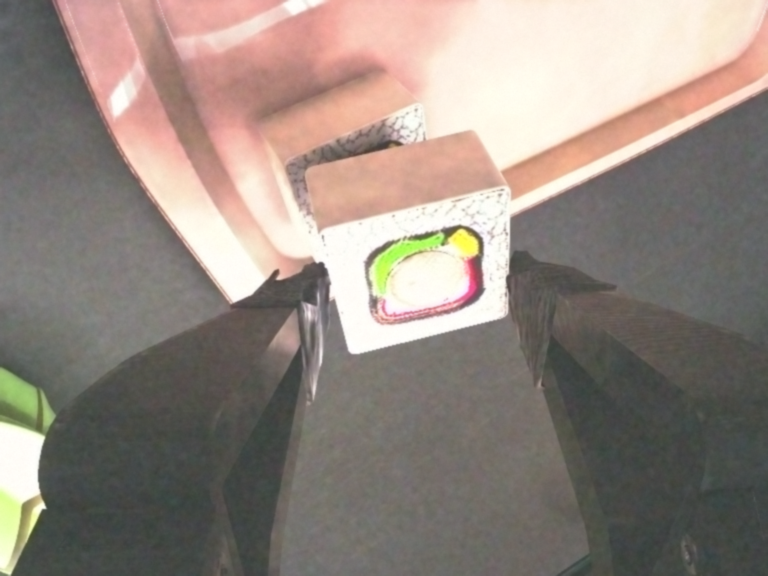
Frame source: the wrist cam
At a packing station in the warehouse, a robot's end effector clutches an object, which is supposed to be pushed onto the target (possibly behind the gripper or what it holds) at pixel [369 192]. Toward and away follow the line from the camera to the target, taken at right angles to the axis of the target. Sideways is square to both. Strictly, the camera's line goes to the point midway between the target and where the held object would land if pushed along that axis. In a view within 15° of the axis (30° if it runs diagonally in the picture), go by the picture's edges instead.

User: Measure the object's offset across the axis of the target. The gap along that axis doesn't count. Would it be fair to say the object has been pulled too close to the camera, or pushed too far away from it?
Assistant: pulled
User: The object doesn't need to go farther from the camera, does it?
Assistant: Yes, it does.
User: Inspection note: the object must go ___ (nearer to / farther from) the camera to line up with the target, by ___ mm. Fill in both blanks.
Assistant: Farther from, 6.3 mm
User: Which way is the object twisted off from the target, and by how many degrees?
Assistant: Clockwise, 3.3°
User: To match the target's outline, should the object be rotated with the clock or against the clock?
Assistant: against
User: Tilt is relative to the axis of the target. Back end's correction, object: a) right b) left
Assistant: a
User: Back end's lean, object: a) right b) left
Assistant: b
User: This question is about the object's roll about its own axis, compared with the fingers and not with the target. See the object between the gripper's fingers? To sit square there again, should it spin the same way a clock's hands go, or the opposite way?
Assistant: It should spin the same way as a clock's hands, by 6.2°.
